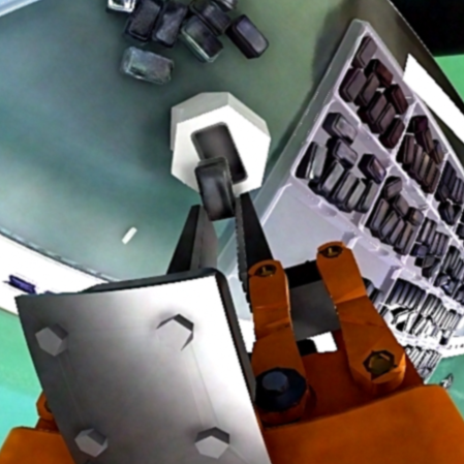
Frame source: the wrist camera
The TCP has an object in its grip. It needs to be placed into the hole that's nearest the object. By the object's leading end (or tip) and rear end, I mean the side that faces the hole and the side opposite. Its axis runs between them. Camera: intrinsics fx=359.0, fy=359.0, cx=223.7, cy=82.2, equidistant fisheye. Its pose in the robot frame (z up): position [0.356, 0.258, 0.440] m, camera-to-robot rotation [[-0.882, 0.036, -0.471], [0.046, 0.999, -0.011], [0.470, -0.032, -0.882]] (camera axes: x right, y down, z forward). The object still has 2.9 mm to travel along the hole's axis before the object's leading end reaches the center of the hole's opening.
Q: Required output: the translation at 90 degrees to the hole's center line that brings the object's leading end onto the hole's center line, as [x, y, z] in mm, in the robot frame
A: [-0.3, -13.1, 3.0]
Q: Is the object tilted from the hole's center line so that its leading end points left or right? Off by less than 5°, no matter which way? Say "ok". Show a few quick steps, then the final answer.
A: Leading end at [217, 185]
10 mm back along its center line: [216, 191]
If it were straight, that would be at [216, 195]
The difference has a component of 0.4 px left
At about 2.24 px/mm, that's 0.4 / 2.24 = 0.2 mm
Its rear end leans asin(0.2 / 10) = 1° that way, so its leading end points right
=> ok
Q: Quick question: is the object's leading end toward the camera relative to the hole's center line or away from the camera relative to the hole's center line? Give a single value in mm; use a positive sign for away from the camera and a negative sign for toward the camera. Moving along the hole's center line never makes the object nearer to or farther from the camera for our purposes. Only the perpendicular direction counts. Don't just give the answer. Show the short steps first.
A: Leading end at [217, 185], hole at [219, 157]
Gap along the axis ≈ 2.9 mm
Pushed straight in, it lands at [217, 182]
Its miss has a component of 25.6 px away from the camera
Scale that way ≈ 1.9 px/mm
Offset = 25.6 / 1.9 = 13.5 mm
=> 13.5
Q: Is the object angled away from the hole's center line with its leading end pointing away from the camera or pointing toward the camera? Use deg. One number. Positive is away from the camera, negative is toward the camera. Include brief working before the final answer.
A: If it were straight, the object would be seen about 27° from end-on
It's seen about 17° from end-on
Its rear end leans 27 - 17 = 10° toward the camera, so its leading end points away from the camera
=> 10
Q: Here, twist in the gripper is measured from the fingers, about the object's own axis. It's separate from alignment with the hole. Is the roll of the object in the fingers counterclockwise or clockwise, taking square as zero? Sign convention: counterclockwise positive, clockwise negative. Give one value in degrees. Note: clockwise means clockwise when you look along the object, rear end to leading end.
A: -2
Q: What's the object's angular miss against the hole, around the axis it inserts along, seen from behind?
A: 8 degrees clockwise
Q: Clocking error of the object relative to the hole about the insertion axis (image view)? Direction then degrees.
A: CW 8 deg
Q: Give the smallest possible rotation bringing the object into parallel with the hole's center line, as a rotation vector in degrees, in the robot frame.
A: [-8, 0, 5]
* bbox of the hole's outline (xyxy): [190, 122, 247, 188]
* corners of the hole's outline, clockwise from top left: [190, 135], [225, 122], [247, 177], [214, 188]
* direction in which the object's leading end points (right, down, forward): [0.02, -0.02, 1.00]
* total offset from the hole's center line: 13.4 mm
